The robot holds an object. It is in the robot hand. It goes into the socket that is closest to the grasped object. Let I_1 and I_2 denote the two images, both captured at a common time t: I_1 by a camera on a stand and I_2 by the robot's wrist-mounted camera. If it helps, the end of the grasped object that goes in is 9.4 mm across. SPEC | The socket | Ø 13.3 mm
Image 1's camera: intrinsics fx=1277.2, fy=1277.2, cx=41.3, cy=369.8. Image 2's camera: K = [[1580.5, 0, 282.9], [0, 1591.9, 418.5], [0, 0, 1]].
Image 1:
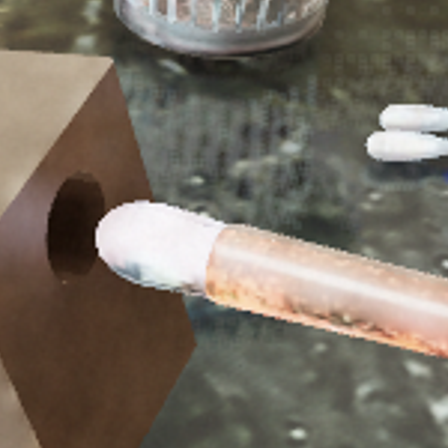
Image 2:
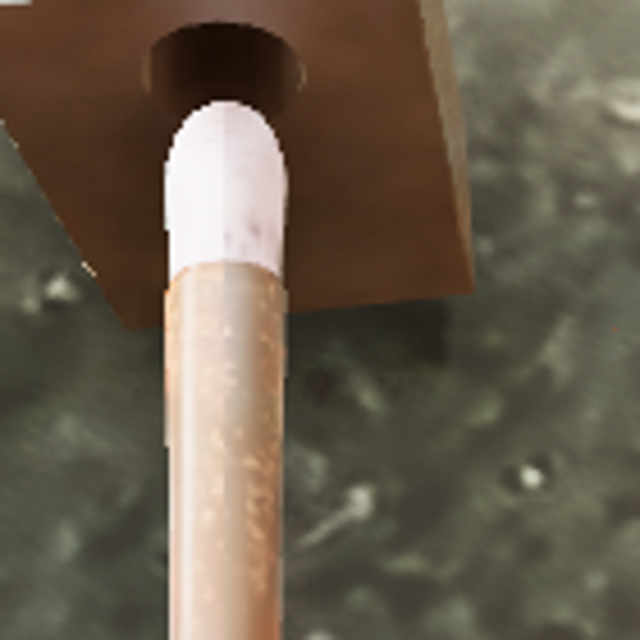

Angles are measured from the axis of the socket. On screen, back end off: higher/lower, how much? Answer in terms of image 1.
Lower, 5°

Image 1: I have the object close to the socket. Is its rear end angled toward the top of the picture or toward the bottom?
Bottom

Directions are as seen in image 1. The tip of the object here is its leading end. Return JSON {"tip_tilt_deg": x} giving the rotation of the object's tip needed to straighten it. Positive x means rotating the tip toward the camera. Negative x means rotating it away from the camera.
{"tip_tilt_deg": -4}

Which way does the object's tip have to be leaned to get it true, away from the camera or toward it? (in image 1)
Away

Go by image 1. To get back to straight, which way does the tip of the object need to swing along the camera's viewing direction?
Away from the camera
